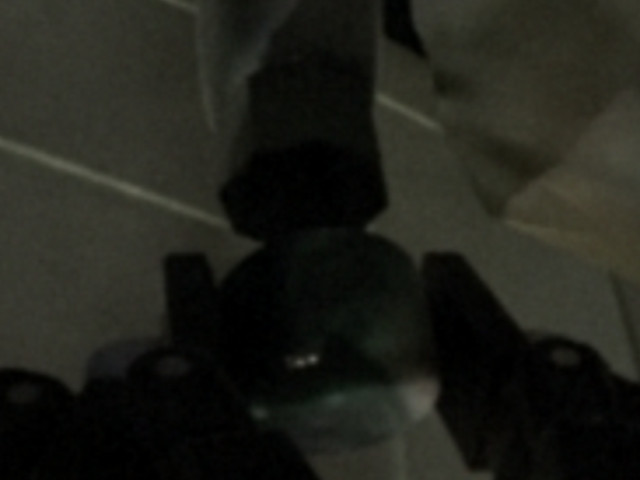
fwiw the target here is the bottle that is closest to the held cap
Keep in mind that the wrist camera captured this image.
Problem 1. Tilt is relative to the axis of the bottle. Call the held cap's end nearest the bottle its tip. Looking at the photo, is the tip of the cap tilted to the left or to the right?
To the left.

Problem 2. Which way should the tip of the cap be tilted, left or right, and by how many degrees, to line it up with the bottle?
Right, 3 degrees

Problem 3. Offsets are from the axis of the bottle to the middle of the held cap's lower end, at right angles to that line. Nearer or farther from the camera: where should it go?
nearer

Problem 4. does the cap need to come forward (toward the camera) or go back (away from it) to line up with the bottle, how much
forward, 4.1 mm
